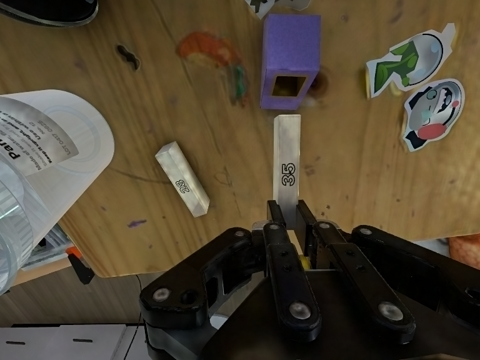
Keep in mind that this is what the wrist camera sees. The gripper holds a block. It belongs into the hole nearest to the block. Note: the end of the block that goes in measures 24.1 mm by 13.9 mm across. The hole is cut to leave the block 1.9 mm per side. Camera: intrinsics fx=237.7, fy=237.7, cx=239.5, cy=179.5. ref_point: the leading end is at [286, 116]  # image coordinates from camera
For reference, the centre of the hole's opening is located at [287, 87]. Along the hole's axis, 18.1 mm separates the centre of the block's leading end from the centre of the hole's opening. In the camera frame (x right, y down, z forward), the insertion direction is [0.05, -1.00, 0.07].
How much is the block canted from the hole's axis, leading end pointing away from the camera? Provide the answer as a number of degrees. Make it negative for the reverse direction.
-14
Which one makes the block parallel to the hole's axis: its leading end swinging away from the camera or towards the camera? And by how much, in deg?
away, 14°
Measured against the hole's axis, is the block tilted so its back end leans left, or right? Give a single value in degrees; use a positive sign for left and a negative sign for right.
-1
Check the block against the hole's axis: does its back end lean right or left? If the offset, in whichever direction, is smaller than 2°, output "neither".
neither
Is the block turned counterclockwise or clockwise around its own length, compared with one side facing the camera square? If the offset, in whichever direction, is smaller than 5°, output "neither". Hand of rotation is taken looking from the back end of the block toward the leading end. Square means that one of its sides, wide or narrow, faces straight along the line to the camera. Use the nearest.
clockwise
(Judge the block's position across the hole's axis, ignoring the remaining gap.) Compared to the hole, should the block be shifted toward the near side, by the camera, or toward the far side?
Toward the near side, 4.0 mm.
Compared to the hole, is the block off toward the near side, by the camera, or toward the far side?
Toward the far side, 4.0 mm.
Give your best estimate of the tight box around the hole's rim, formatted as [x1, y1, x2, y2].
[271, 75, 306, 96]
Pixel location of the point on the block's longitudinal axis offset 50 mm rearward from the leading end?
[285, 189]
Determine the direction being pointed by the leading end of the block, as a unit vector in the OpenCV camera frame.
[-0.01, -0.99, -0.17]
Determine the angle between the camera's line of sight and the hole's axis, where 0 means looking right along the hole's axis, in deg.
65°
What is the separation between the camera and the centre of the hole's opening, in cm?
17.0 cm
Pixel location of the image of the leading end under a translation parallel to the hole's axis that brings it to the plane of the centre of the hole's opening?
[287, 89]
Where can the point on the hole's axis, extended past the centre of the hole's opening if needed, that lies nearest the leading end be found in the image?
[286, 114]
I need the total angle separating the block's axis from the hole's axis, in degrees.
14°
